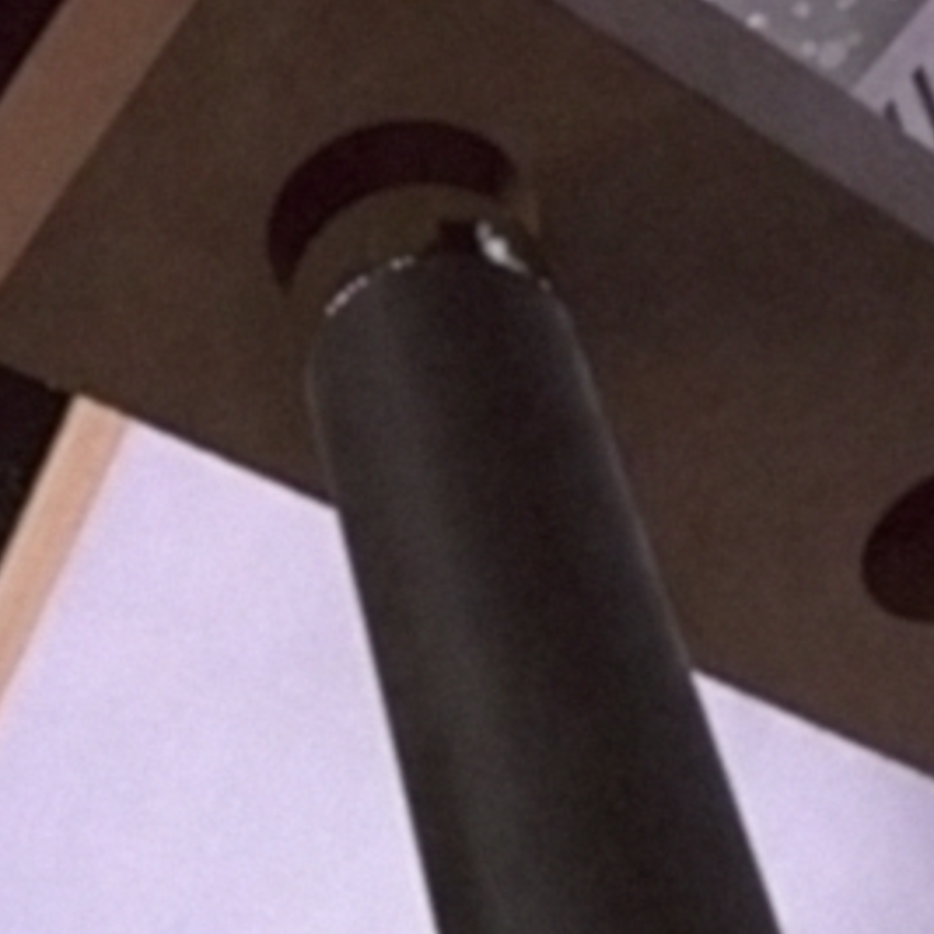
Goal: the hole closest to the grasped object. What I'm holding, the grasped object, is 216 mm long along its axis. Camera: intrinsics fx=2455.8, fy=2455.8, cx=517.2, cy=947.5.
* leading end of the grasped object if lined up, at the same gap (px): [419, 304]
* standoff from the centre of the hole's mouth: 8 mm
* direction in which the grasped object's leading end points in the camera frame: [-0.19, -0.79, 0.58]
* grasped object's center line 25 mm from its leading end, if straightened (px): [475, 521]
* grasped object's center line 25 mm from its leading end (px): [478, 524]
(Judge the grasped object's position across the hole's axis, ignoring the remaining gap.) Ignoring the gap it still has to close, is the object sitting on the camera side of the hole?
Yes
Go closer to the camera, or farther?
Farther.
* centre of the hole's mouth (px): [403, 237]
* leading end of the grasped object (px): [416, 285]
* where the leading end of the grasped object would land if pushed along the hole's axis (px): [399, 217]
